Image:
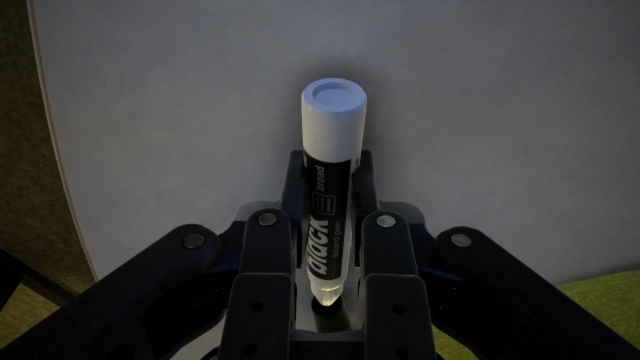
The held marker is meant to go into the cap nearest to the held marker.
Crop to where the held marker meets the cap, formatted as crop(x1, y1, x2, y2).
crop(250, 230, 360, 340)
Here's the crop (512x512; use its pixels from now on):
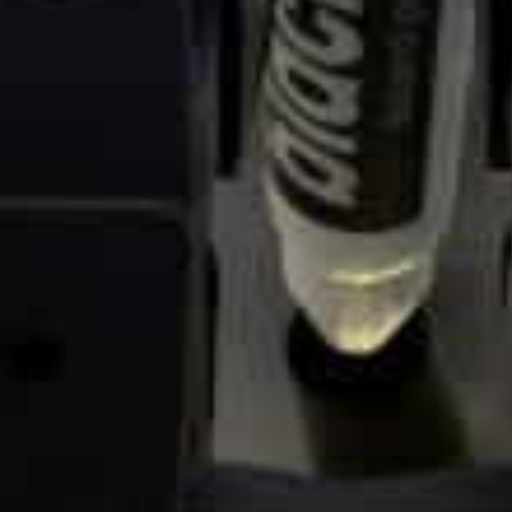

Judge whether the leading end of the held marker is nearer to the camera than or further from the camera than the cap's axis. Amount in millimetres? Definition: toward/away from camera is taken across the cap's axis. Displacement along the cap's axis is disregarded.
1.8 mm nearer

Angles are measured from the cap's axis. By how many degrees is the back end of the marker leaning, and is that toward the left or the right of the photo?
10°, toward the right.

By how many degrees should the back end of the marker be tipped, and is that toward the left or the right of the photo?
10°, toward the left.

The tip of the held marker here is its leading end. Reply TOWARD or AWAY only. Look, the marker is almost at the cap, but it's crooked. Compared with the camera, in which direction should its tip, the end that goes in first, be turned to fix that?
TOWARD

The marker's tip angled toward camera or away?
away
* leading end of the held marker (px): (356, 315)
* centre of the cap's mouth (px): (356, 338)
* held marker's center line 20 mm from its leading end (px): (360, 203)
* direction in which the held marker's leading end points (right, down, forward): [-0.01, 0.72, 0.70]
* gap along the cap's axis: 6.5 mm
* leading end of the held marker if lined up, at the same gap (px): (346, 302)
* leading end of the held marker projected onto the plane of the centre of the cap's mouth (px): (366, 351)
